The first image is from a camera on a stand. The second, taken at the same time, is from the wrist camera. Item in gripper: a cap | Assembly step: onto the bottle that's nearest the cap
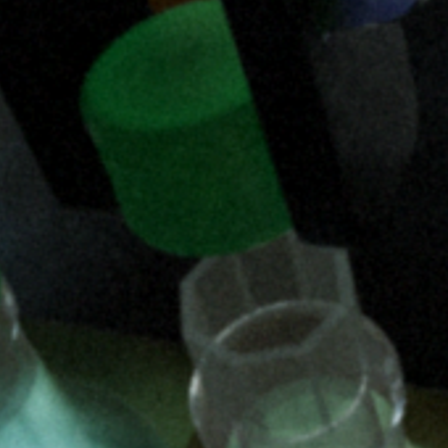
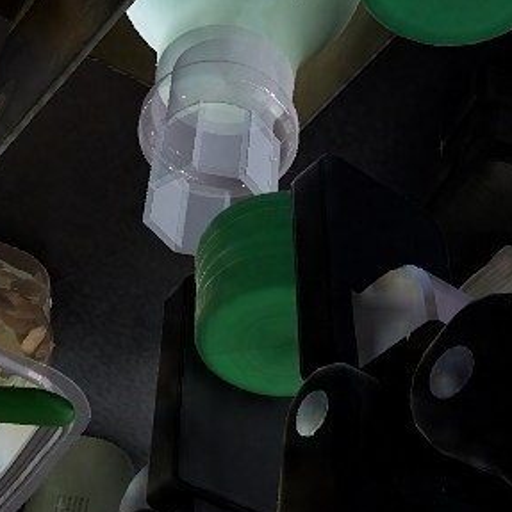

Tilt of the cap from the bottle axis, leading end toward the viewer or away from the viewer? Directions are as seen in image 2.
away

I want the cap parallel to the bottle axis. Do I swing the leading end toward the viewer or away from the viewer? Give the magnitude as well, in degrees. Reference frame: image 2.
toward, 2°

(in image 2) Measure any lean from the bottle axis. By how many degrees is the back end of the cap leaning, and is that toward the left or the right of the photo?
3°, toward the right.

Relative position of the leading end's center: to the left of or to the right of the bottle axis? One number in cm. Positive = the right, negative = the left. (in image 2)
+1.14

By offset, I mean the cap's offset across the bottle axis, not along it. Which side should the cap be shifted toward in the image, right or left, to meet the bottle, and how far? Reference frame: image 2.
Left, 11.4 mm
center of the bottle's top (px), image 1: x=263, y=291
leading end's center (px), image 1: x=234, y=185
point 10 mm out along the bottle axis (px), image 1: x=244, y=228
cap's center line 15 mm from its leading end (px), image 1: x=196, y=81
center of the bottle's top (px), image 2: x=209, y=213
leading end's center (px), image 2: x=285, y=249
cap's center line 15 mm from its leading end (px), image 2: x=287, y=327
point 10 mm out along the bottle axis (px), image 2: x=203, y=263
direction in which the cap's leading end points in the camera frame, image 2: [0.01, -0.73, 0.68]
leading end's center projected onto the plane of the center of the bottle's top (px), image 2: x=286, y=220
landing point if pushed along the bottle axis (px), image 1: x=245, y=221
